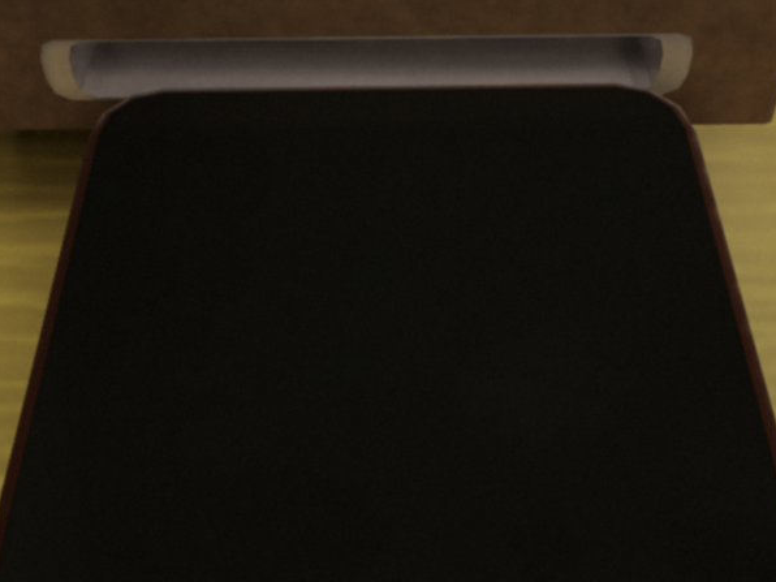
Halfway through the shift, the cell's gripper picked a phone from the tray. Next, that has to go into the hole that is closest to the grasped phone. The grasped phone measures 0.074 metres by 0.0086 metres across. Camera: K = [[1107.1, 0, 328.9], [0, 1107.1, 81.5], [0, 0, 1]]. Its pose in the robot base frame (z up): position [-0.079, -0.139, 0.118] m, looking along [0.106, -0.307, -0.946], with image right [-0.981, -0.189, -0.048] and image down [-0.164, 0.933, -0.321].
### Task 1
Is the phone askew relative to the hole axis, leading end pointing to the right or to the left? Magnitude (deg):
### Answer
0 degrees
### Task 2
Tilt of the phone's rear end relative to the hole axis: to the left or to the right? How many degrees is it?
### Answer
0 degrees
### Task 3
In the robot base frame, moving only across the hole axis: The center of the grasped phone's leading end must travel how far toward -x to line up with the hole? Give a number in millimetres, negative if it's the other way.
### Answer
-3
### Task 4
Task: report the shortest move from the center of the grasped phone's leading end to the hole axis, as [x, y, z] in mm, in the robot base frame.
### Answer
[3.4, -1.3, 3.3]
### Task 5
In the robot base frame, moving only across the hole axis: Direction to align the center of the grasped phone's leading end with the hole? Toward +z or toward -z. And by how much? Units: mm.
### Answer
3 mm +z
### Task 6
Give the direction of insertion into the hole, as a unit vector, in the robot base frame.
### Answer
[0.16, -0.86, -0.49]
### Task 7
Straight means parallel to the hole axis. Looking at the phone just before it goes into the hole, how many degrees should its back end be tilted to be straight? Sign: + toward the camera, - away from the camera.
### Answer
+3°
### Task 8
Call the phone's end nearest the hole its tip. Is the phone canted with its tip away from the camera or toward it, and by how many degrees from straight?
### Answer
Tip toward the camera, 3°
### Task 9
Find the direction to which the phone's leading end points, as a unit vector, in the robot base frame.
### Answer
[0.16, -0.88, -0.44]
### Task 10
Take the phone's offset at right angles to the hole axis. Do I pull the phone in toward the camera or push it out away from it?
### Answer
Pull it in toward the camera, 4 mm.
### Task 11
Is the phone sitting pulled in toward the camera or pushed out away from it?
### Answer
Pushed out away from the camera, 4 mm.
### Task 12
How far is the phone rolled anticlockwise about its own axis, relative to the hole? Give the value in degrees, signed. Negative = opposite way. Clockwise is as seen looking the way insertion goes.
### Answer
1
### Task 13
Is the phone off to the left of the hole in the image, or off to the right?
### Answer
It's off to the right.
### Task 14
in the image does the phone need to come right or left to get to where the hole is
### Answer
left
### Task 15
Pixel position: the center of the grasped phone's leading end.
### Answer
(387, 101)
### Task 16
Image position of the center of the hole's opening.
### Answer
(362, 67)
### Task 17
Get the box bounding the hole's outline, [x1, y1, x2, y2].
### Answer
[64, 36, 667, 97]
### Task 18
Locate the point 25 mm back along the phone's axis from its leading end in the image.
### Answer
(389, 263)
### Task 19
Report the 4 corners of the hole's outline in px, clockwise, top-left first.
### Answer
(64, 42), (667, 36), (654, 92), (78, 97)
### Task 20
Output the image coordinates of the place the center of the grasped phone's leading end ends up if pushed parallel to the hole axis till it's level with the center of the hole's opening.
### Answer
(387, 89)
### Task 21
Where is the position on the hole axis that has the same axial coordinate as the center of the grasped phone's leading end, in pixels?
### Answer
(362, 79)
